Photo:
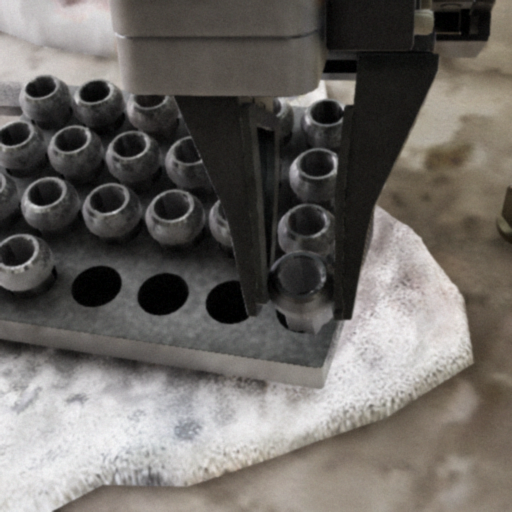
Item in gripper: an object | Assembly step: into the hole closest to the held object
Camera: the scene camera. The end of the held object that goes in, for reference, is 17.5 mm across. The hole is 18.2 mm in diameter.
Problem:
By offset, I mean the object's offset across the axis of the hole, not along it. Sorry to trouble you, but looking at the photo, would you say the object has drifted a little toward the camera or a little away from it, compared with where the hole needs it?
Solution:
toward

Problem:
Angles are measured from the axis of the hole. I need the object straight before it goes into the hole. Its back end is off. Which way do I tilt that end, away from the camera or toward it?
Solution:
Away from the camera.

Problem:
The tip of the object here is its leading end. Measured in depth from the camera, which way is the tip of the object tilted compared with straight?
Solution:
Away from the camera

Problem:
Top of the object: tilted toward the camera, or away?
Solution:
Toward

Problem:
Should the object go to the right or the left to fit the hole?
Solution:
It should go to the left.

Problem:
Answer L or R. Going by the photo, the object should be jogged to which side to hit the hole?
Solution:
L

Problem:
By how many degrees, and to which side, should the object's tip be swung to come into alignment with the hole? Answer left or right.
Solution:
3 degrees, left

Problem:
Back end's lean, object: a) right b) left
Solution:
b

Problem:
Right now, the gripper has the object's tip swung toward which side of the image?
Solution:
Right
